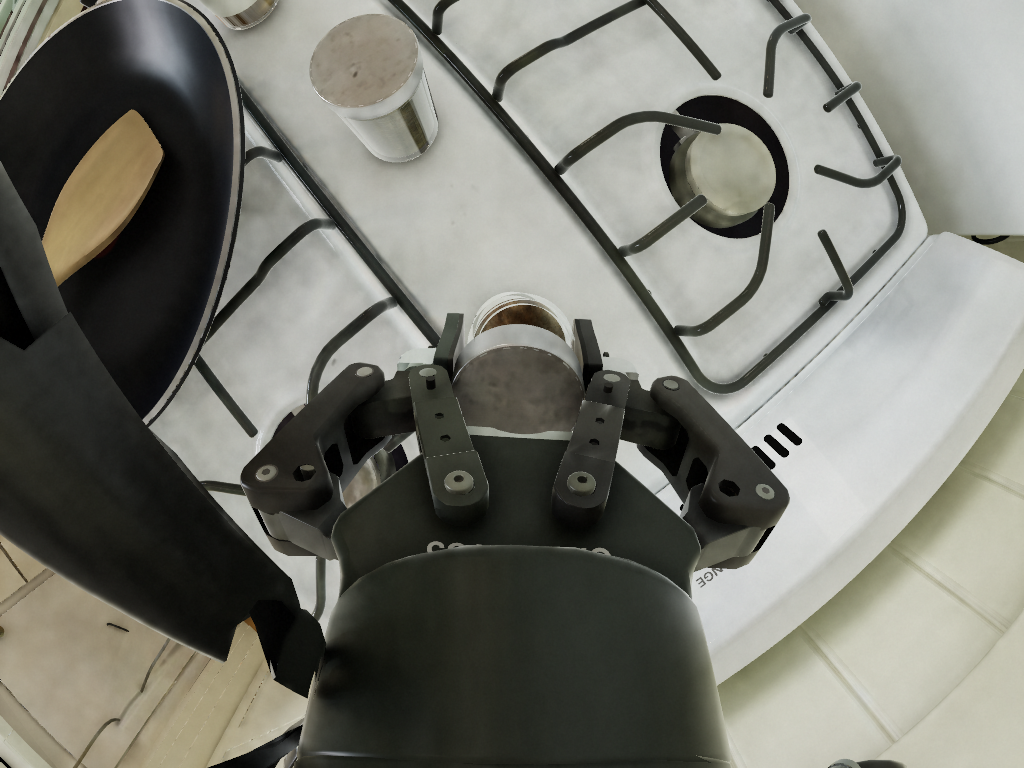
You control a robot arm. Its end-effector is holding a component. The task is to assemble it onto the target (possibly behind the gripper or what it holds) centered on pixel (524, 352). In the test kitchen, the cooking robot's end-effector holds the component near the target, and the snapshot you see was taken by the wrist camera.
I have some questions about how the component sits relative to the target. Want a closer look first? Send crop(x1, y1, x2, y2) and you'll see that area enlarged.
crop(380, 260, 600, 480)
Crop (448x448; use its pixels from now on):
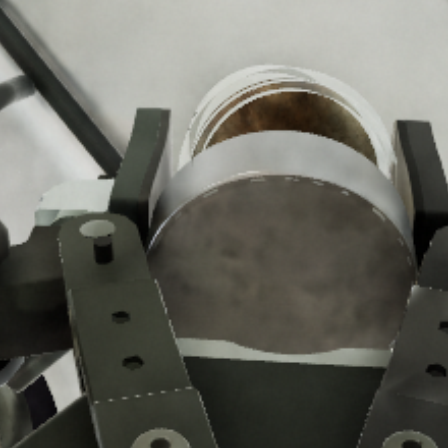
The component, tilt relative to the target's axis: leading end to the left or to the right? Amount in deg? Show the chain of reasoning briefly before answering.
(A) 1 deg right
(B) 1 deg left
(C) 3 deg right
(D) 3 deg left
Leading end at (280,245)
10 mm back along its center line: (279,279)
If it were straight, that would be at (284,257)
The difference has a component of 3.9 px to the left
At about 6.19 px/mm, that's 3.9 / 6.19 = 0.6 mm
Its rear end leans asin(0.6 / 10) = 3° that way, so its leading end points to the right
Answer: C
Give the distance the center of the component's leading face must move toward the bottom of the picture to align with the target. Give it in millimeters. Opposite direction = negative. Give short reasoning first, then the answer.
Leading end at (280,245), target at (294,188)
Gap along the axis ≈ 11.4 mm
Pushed straight on, it lands at (276,233)
Its miss has a component of 44.4 px toward the bottom of the picture
Scale that way ≈ 5.45 px/mm
Offset = 44.4 / 5.45 = 8.1 mm
Answer: -8.1
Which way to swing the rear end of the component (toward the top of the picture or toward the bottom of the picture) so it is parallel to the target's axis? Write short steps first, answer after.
Leading end at (280,245)
10 mm back along its center line: (279,279)
If it were straight, that would be at (284,257)
The difference has a component of 23.8 px toward the bottom of the picture
At about 6.06 px/mm, that's 23.8 / 6.06 = 3.9 mm
Its rear end leans asin(3.9 / 10) = 23° that way, so its leading end points toward the top of the picture
Answer: Up
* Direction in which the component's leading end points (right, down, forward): [0.02, -0.57, 0.82]
